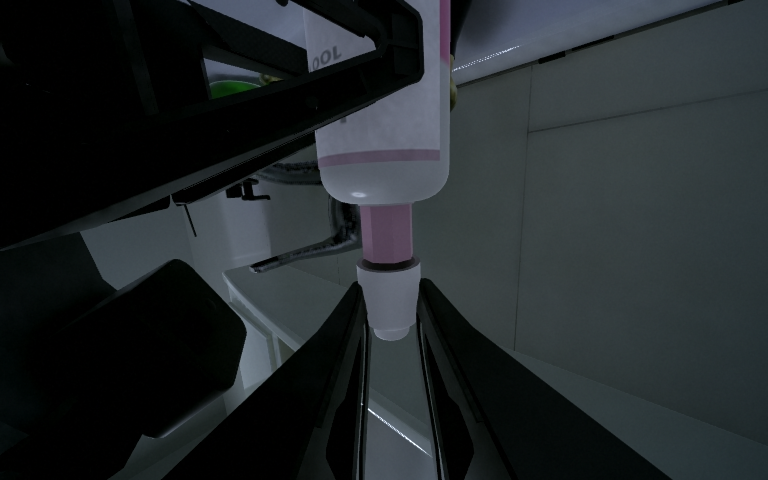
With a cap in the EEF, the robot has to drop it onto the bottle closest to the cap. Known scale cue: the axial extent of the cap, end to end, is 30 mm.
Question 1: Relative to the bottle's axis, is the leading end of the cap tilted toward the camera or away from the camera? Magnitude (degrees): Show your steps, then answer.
Leading end at (388, 260)
20 mm back along its center line: (390, 309)
If it were straight, that would be at (390, 310)
The difference has a component of 1.0 px away from the camera
At about 1.22 px/mm, that's 1.0 / 1.22 = 0.8 mm
Its rear end leans asin(0.8 / 20) = 2° that way, so its leading end points toward the camera
So: toward, 2°

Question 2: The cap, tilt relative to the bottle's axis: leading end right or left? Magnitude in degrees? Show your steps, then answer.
Leading end at (388, 260)
20 mm back along its center line: (390, 309)
If it were straight, that would be at (390, 310)
The difference has a component of 0.1 px left
At about 2.57 px/mm, that's 0.1 / 2.57 = 0.0 mm
Its rear end leans asin(0.0 / 20) = 0° that way
So: 0°

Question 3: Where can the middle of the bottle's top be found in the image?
(388, 256)

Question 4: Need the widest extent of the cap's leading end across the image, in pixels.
64 px

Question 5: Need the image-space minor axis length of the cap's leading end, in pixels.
21 px

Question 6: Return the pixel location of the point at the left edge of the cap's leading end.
(356, 262)

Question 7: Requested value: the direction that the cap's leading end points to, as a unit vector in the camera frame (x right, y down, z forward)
[-0.05, -0.97, -0.25]

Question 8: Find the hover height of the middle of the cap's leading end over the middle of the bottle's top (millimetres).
1.8 mm

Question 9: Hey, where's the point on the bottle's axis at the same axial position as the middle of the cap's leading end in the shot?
(388, 260)

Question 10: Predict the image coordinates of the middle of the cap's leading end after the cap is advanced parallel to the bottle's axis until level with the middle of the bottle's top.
(388, 256)
